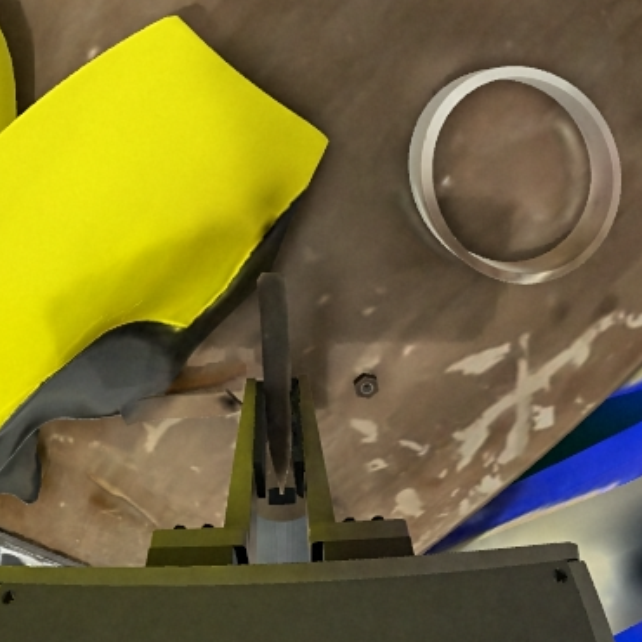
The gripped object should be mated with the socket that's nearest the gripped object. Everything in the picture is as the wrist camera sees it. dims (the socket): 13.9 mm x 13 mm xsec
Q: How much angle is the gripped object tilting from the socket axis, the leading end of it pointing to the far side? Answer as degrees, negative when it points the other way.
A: 3
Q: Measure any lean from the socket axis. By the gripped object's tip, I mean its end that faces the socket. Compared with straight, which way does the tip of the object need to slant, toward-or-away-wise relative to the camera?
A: Toward the camera
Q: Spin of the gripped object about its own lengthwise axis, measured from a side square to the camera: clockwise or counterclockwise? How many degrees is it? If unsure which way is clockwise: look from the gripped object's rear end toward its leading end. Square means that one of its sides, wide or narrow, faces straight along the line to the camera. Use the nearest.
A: Unclear from this view: somewhere between 29° clockwise and 3° counterclockwise. A closer look or another angle would help.
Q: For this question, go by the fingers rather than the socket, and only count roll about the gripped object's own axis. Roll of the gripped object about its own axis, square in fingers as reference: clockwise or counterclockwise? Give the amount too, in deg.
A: Can't tell exactly from this view: somewhere between 35° clockwise and 3° clockwise. A closer look or another angle would help.
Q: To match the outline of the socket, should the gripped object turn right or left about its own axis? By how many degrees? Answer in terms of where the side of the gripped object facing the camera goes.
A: Unclear from this view: somewhere between 11° left and 21° right. A closer look or another angle would help.
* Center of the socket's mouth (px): (282, 495)
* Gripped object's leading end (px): (283, 488)
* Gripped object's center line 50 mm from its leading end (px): (278, 403)
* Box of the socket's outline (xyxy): [267, 486, 297, 504]
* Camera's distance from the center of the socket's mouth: 23.4 cm
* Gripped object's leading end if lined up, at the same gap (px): (282, 487)
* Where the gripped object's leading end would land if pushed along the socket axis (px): (283, 496)
